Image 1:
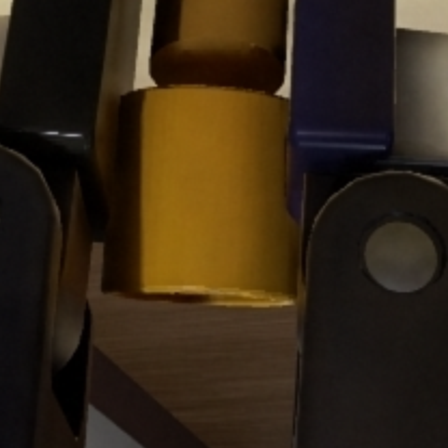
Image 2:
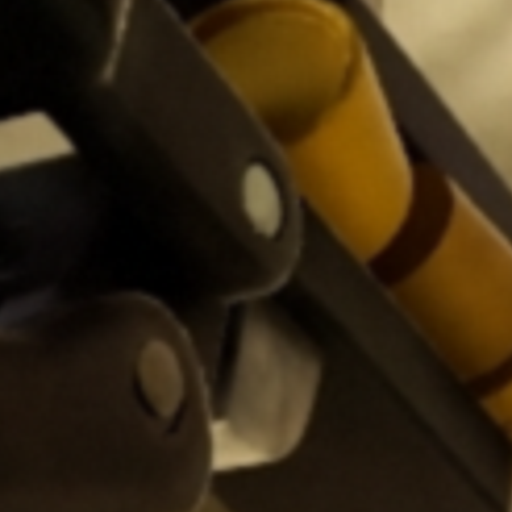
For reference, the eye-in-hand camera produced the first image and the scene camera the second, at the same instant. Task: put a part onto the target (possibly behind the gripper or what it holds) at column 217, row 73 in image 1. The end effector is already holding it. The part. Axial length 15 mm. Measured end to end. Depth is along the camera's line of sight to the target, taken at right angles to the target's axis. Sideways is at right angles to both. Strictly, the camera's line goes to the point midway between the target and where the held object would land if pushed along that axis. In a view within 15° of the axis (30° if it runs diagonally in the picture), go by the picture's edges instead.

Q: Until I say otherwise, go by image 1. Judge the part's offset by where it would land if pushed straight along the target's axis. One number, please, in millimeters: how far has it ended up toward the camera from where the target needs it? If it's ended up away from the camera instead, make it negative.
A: +3.5 mm
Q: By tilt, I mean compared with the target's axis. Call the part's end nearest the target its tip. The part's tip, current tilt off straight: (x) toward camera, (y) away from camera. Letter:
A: x
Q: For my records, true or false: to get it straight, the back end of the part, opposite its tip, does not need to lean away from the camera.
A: True
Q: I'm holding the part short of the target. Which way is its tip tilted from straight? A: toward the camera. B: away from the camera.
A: A
